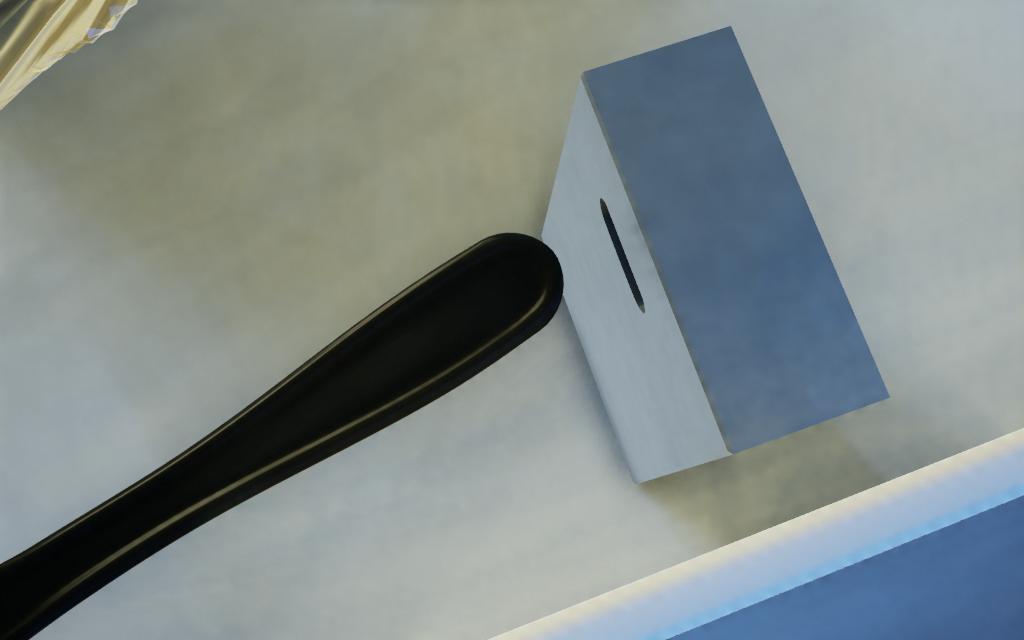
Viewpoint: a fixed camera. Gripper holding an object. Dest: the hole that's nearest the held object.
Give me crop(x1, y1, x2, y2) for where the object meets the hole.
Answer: crop(160, 90, 710, 640)
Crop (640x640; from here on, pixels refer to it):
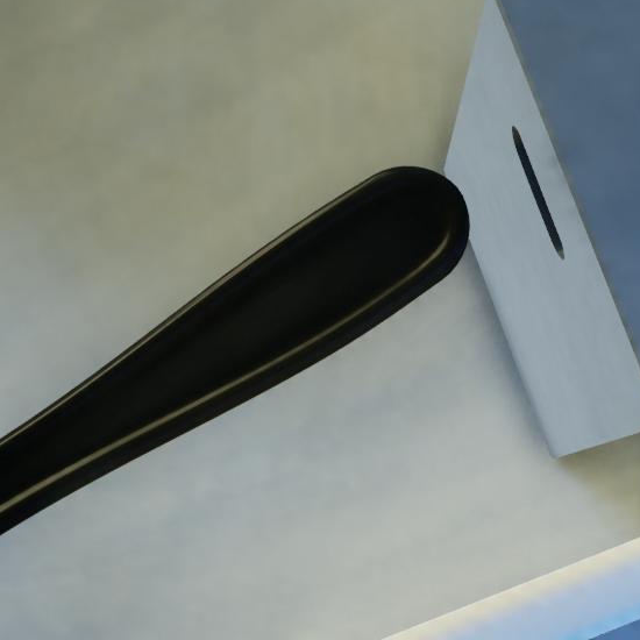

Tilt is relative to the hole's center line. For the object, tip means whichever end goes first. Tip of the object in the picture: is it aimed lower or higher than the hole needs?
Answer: higher

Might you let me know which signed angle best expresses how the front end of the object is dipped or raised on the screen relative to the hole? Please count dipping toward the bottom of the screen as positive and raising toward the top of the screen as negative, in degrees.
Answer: -15°

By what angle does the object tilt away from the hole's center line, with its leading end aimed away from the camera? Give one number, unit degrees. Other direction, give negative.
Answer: -2

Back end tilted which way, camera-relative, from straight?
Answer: Away from the camera.

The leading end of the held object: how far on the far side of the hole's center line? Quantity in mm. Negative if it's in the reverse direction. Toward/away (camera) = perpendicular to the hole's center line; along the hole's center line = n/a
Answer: 3

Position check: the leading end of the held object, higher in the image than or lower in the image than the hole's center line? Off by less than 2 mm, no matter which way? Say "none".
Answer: Higher
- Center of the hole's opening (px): (537, 193)
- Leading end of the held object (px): (459, 191)
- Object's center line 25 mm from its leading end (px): (321, 283)
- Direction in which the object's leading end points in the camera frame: [0.83, -0.55, 0.06]
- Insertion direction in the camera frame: [0.94, -0.32, 0.11]
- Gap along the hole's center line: 11 mm
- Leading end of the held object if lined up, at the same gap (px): (470, 215)
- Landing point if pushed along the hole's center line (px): (525, 169)
